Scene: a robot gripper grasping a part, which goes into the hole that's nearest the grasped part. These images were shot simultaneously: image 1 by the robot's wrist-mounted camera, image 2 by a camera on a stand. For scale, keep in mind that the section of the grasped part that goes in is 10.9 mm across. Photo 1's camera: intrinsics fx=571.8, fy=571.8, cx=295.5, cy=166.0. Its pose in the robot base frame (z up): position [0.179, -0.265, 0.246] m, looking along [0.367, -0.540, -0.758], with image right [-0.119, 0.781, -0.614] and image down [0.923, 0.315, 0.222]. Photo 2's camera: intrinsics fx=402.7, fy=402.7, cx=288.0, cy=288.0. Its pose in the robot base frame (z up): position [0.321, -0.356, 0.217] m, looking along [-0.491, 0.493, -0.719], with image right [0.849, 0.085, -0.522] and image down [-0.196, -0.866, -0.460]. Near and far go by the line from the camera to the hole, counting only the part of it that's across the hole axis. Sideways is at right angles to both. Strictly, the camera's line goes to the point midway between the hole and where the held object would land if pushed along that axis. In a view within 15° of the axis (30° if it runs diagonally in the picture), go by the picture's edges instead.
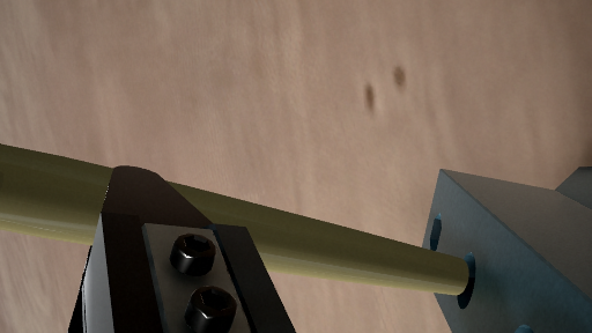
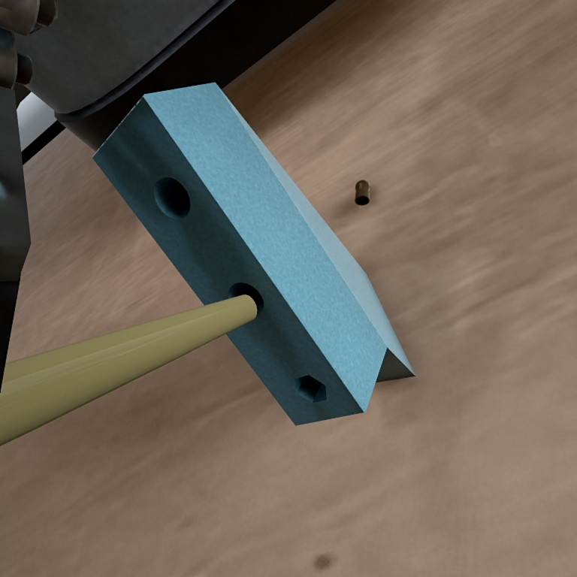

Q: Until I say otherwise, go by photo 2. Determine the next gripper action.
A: Swing the part's rear end 20° right, pivoting on its leading end. Move the part 1.9 mm left. Then push it straight in.
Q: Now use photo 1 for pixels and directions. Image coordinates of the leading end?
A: (457, 276)
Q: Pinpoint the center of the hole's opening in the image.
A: (465, 280)
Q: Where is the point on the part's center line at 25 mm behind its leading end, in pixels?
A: (360, 257)
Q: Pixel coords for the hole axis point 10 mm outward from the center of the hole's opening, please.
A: (422, 271)
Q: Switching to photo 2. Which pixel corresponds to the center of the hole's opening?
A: (245, 300)
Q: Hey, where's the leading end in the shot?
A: (247, 307)
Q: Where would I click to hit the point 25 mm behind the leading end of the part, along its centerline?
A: (182, 333)
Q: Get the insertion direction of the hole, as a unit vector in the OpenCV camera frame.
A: [0.39, -0.49, 0.78]
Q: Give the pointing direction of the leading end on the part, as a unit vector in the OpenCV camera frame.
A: [0.62, -0.24, 0.75]
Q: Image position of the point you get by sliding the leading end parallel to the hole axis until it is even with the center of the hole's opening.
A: (249, 305)
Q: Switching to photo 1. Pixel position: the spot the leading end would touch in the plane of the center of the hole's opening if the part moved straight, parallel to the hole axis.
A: (463, 277)
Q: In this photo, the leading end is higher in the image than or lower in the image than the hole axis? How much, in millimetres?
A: 0.5 mm higher
